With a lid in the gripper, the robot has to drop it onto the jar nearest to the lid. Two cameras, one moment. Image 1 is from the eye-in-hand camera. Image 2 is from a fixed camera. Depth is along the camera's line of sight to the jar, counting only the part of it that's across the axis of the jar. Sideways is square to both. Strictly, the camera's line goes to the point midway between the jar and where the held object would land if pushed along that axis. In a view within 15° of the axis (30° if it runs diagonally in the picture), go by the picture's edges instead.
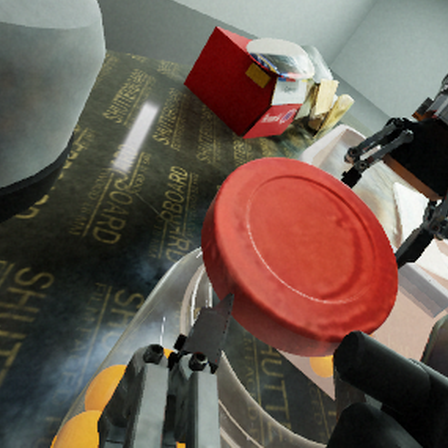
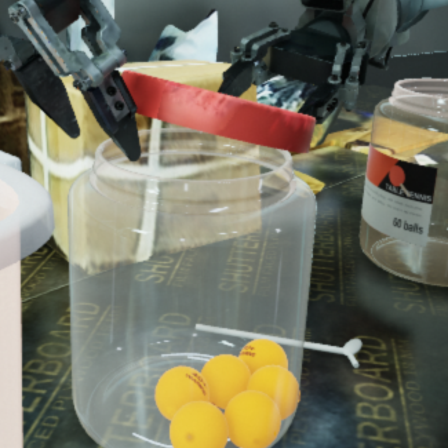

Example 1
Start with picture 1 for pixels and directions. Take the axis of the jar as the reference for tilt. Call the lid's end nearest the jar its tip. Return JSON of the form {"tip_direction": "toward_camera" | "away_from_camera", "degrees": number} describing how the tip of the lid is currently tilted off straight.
{"tip_direction": "away_from_camera", "degrees": 16}

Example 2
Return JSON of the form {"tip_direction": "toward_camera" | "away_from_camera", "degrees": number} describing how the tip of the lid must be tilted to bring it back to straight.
{"tip_direction": "toward_camera", "degrees": 16}

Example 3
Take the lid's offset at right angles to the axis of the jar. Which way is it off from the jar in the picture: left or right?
Left

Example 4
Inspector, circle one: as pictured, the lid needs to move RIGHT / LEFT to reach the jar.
Right

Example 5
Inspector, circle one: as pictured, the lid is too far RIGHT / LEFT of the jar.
Left

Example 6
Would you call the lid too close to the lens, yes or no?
No

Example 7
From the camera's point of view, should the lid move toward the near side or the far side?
Toward the near side.
